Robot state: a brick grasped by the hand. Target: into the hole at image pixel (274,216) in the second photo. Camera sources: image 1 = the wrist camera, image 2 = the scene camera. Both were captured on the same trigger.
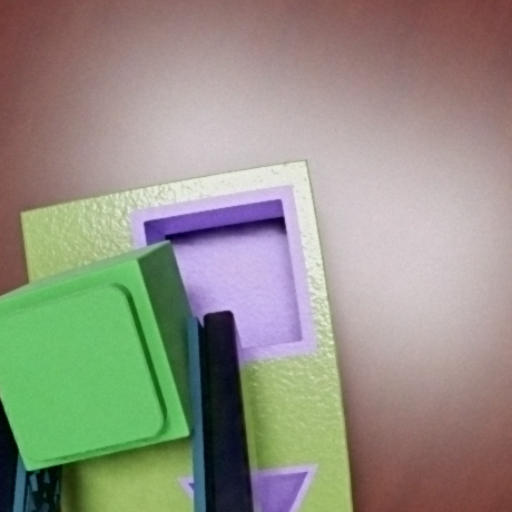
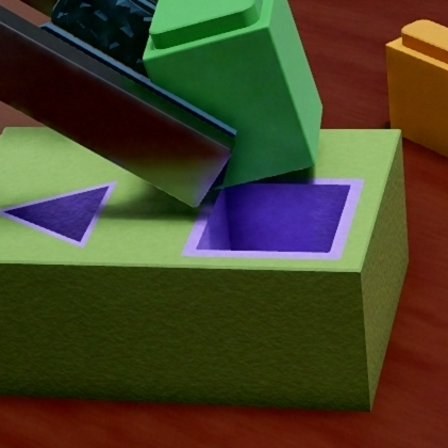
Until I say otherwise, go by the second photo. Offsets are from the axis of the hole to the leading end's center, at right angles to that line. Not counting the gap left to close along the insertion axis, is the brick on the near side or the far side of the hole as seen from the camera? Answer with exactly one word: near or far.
far

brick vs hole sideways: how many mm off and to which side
2.2 mm, left

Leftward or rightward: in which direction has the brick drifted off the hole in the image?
Leftward

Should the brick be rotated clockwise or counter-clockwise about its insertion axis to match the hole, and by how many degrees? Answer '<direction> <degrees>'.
clockwise 6.5

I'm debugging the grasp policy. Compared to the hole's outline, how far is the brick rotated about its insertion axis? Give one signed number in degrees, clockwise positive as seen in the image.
-6.5°

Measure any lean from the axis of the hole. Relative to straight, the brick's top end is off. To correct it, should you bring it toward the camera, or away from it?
toward

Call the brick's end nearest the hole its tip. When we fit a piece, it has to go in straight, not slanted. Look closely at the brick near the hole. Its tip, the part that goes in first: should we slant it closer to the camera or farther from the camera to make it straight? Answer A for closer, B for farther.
B

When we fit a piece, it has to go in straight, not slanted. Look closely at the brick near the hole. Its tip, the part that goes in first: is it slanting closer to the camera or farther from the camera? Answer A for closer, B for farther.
A

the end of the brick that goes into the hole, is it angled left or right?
right

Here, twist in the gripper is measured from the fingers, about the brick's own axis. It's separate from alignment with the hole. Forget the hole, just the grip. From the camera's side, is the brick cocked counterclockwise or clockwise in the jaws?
counterclockwise

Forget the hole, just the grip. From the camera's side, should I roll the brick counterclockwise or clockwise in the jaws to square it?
clockwise

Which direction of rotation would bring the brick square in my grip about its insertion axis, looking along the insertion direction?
Clockwise
